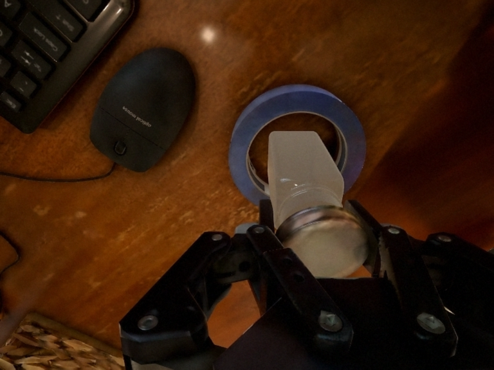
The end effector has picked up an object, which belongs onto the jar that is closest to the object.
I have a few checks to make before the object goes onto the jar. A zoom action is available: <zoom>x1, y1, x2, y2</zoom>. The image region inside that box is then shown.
<zoom>240, 180, 370, 310</zoom>
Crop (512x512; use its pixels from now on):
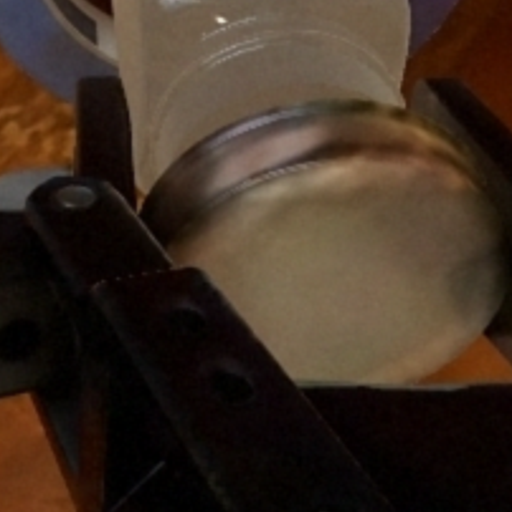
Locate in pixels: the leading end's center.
(307, 234)
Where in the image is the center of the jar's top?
(290, 188)
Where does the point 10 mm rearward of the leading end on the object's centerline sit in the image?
(326, 293)
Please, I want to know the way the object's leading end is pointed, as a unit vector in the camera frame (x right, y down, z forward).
[-0.01, -0.56, 0.83]
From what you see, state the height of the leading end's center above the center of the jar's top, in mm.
15.6 mm
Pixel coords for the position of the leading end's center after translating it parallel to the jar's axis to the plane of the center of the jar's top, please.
(285, 159)
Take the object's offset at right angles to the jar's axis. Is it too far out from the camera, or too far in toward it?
Too far in toward the camera, 5.4 mm.
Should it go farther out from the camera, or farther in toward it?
Farther out from the camera, 5.4 mm.
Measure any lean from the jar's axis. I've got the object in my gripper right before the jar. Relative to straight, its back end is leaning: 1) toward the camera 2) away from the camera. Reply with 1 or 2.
2
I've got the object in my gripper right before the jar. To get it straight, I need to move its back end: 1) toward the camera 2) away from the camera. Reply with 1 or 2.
1
